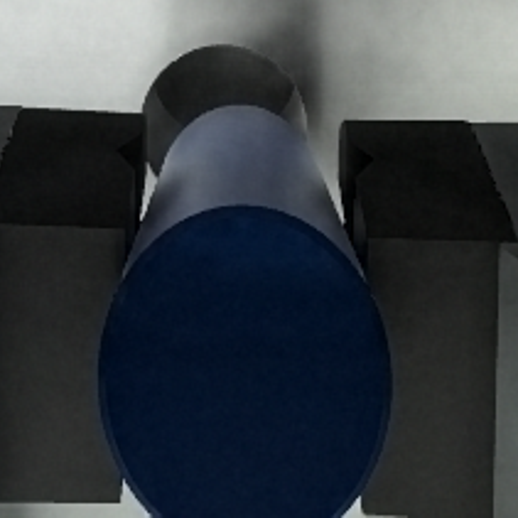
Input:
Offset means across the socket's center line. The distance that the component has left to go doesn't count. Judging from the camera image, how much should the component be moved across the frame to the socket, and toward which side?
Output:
1.7 mm toward the left

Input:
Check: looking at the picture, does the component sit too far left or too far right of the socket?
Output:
Too far right

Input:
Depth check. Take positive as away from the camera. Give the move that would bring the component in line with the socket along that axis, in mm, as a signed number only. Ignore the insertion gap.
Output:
-4.0

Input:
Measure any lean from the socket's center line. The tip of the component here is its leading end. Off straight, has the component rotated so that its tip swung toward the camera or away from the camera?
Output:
Away from the camera

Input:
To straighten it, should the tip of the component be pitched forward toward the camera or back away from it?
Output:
The tip should be pitched forward toward the camera.

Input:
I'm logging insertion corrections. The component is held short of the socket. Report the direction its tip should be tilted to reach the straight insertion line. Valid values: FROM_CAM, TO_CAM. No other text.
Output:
TO_CAM
